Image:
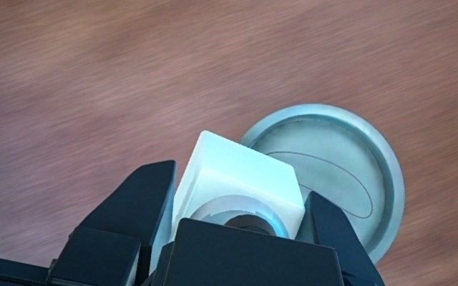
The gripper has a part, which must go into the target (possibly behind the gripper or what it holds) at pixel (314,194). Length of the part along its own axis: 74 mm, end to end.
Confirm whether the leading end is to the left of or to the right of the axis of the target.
Left

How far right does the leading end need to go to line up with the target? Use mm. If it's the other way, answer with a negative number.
+31.0

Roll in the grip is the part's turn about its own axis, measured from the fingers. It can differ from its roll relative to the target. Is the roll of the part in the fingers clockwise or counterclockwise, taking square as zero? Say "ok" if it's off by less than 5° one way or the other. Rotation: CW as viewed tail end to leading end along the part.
Clockwise

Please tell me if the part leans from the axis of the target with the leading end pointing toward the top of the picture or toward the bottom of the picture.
Up
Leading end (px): (228, 195)
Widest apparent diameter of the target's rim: 162 px
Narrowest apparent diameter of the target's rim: 159 px
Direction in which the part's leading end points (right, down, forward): [-0.02, -0.10, 0.99]
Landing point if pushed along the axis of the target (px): (228, 194)
